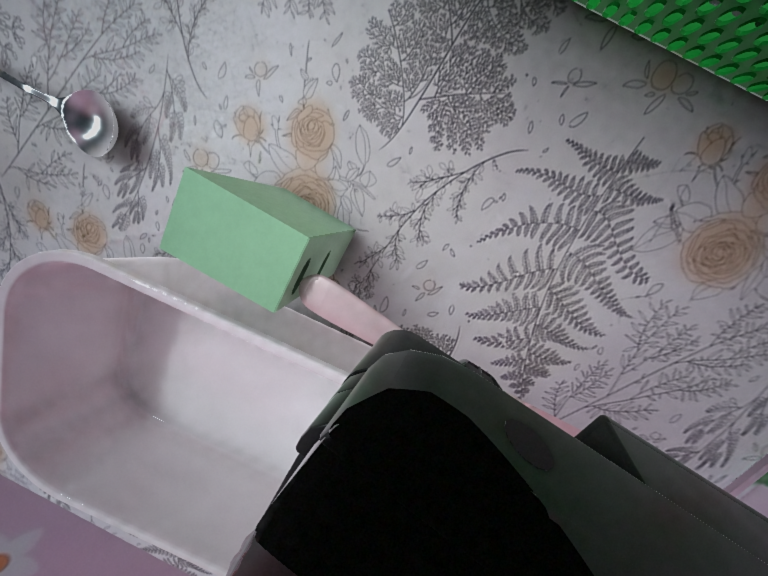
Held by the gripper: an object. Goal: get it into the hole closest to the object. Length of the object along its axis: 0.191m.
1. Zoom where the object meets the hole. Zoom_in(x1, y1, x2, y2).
zoom_in(250, 200, 420, 370)
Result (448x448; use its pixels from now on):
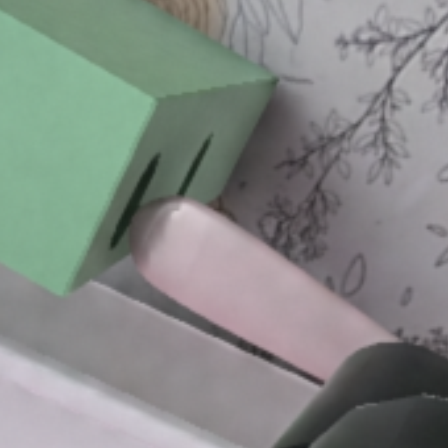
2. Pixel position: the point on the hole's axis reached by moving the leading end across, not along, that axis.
(140, 205)
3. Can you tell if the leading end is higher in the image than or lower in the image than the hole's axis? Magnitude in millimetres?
Lower, 2.3 mm
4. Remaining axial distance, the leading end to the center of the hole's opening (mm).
1.1 mm
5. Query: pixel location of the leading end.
(132, 218)
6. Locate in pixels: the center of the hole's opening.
(134, 202)
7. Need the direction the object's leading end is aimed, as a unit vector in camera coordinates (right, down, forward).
[-0.86, -0.51, 0.04]
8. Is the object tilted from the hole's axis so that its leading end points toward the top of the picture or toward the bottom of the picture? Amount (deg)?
Up, 1 degree
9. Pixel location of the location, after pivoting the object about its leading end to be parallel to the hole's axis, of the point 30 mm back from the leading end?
(298, 313)
